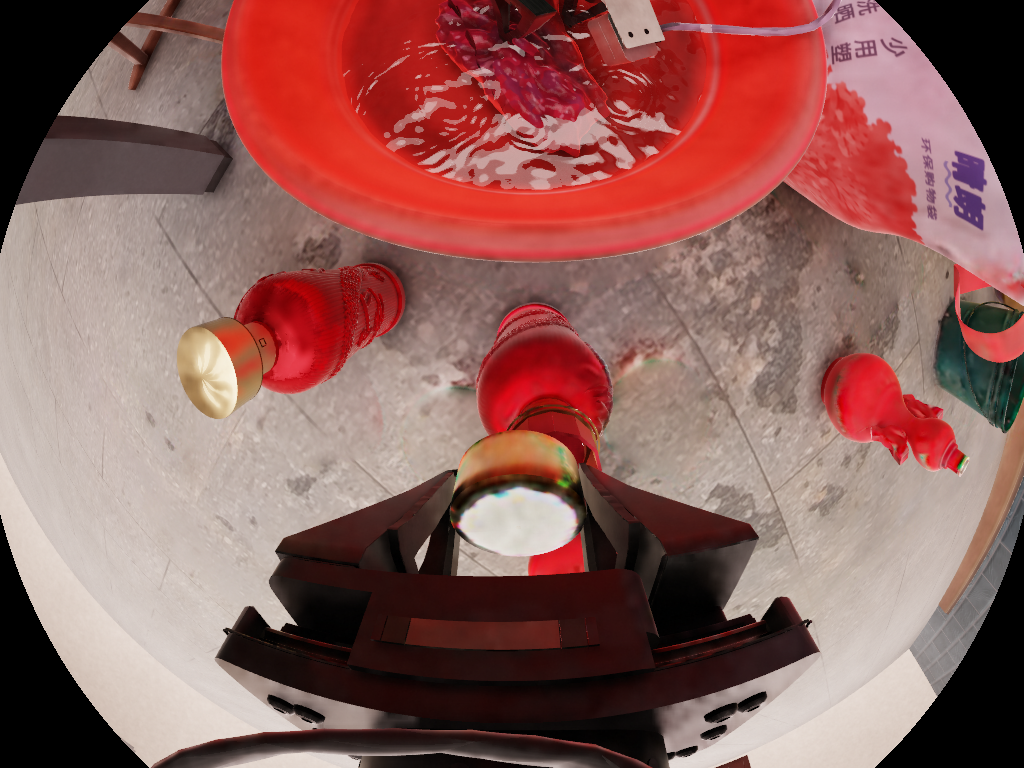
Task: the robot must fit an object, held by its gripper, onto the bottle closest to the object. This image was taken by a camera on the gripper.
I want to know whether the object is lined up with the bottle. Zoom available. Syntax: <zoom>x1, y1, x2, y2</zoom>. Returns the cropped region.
<zoom>380, 340, 700, 660</zoom>
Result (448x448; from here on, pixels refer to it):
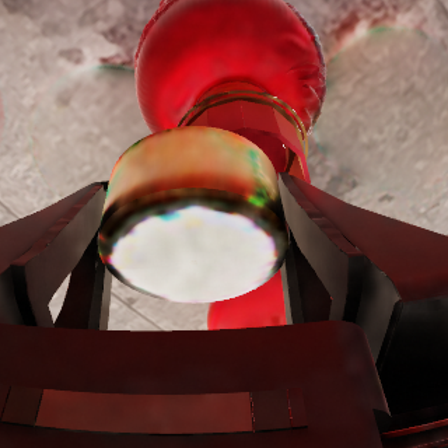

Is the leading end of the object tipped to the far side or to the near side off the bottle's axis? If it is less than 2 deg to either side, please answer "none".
near side

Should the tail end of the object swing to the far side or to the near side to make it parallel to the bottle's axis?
near side
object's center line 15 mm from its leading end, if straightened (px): (193, 224)

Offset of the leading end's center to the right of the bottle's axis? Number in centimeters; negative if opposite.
-1.4
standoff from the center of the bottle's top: 1.1 cm
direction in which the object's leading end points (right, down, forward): [0.00, -0.52, 0.85]
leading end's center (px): (193, 189)
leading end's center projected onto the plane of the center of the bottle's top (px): (193, 168)

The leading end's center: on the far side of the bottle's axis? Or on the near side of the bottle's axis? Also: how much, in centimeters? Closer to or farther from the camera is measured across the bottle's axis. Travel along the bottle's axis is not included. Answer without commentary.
near side, 0.8 cm

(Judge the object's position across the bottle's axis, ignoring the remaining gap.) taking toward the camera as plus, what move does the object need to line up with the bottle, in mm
-8 mm
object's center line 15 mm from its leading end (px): (194, 232)
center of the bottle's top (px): (244, 186)
